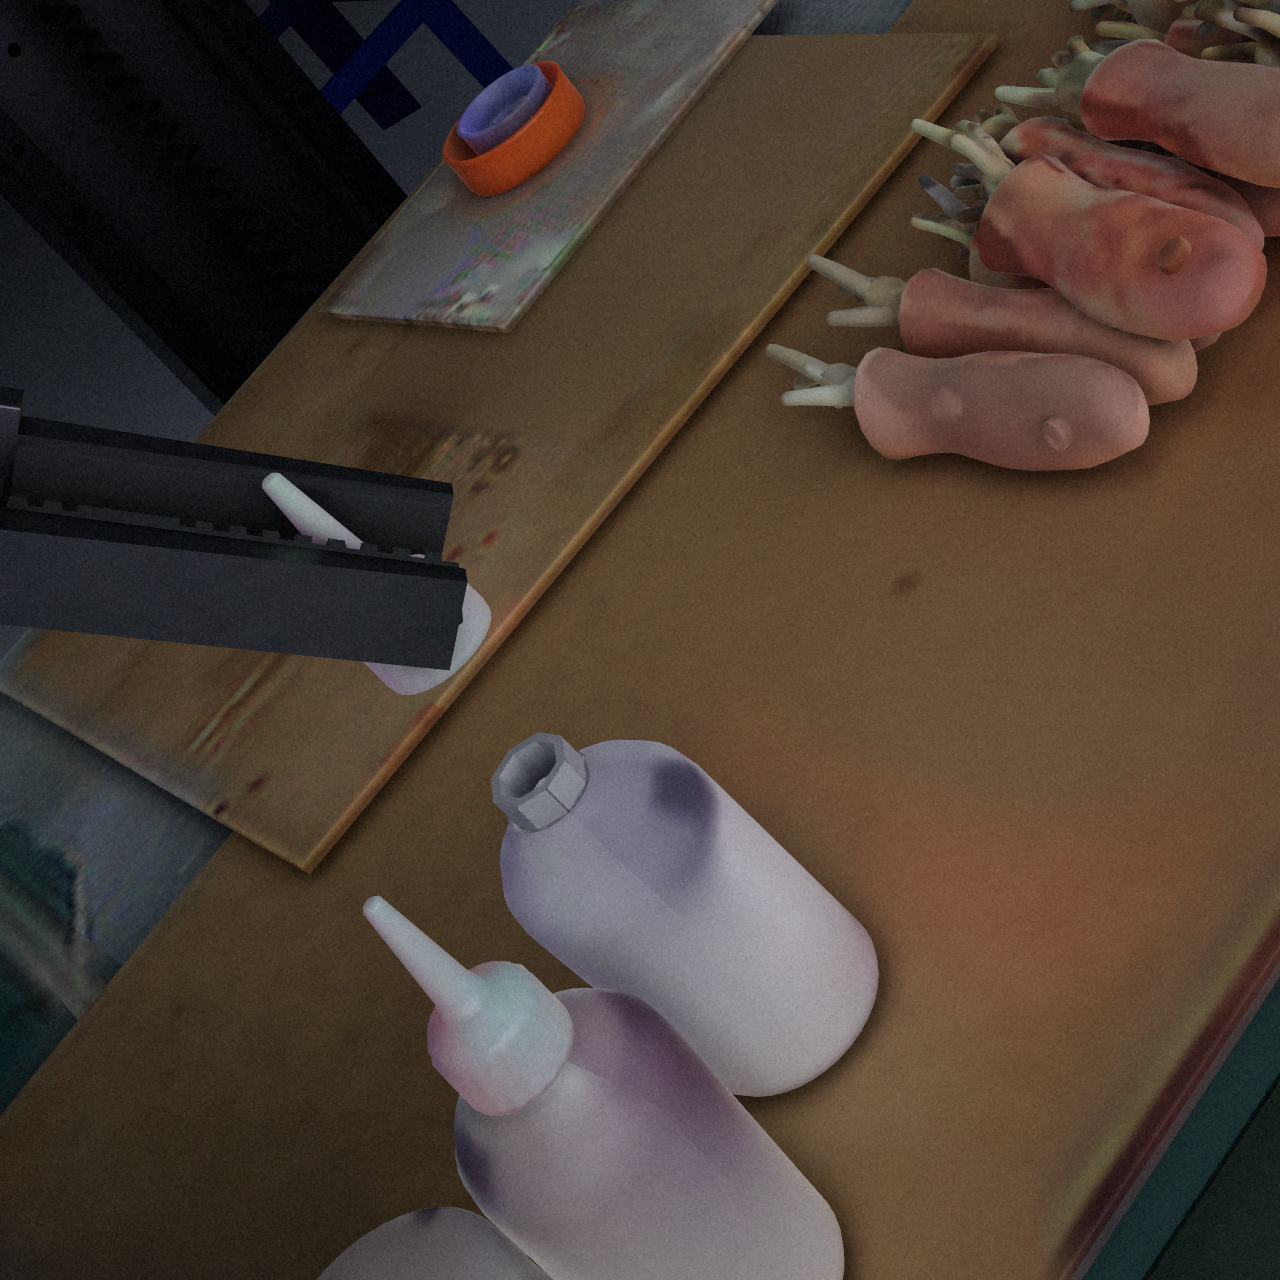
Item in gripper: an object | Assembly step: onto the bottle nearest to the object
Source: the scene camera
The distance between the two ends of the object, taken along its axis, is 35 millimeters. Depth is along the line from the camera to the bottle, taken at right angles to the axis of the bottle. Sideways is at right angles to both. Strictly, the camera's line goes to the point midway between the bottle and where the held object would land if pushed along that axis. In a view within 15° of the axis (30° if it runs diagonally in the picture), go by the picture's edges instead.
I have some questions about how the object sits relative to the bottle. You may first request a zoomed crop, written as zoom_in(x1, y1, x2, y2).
zoom_in(130, 470, 660, 1000)
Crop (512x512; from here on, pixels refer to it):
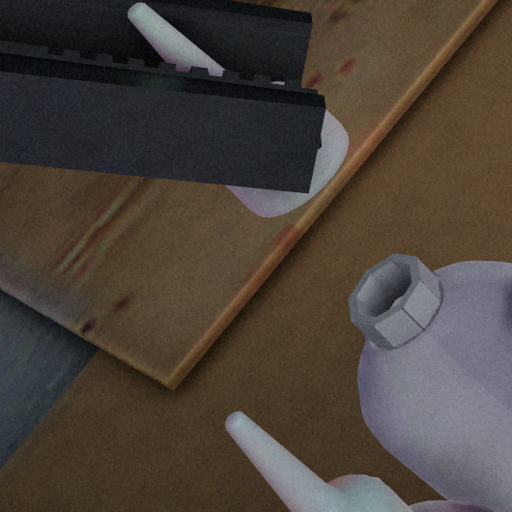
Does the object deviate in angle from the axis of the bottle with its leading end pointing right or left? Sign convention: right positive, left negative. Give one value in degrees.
1
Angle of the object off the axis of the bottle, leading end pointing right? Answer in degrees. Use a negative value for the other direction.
1
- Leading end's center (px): [302, 173]
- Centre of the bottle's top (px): [383, 288]
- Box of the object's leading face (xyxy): [254, 125, 352, 222]
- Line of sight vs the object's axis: 59 degrees
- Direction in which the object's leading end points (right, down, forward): [0.56, 0.61, 0.57]
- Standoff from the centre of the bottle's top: 22.8 mm
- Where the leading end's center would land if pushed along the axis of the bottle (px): [400, 274]
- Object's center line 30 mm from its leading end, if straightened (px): [161, 27]
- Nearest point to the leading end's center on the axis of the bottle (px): [285, 188]
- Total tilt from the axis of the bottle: 1 degree
